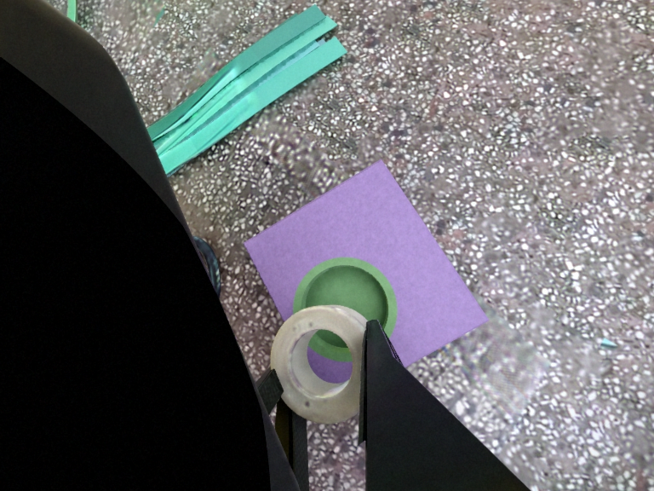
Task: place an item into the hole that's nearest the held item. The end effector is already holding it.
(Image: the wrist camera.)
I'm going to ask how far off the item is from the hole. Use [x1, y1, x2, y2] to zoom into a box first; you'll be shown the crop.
[200, 180, 490, 470]
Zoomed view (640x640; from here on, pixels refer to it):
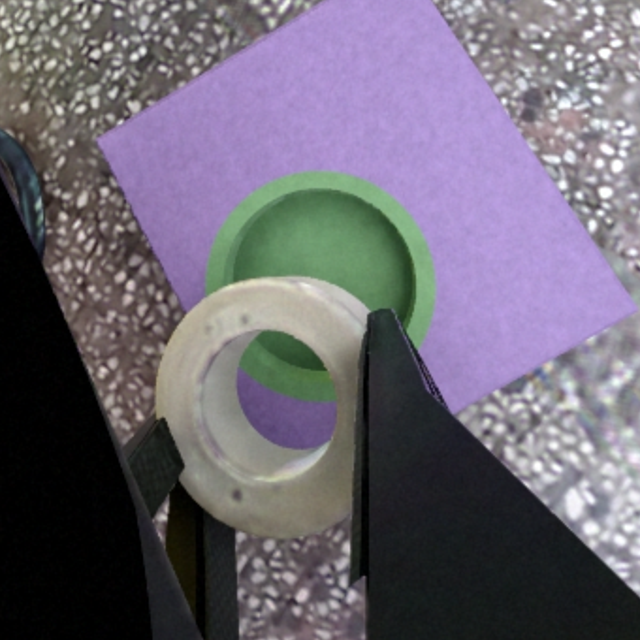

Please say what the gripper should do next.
Tilt the item's back end 9.3° right and 3.6° down in the image, pivoting on its leading end. Shift the item 3.2 mm right and 17.6 mm up in the image. Then slide it straight in.
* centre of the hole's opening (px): [317, 283]
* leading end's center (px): [294, 384]
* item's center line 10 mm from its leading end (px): [279, 394]
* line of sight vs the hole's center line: 7.1°
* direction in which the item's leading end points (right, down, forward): [0.30, 0.19, 0.94]

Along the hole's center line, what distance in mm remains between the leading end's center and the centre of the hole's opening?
Can't tell exactly from nearly end-on: about 16 to 31 mm. A look from the side would help.
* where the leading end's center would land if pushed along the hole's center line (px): [304, 361]
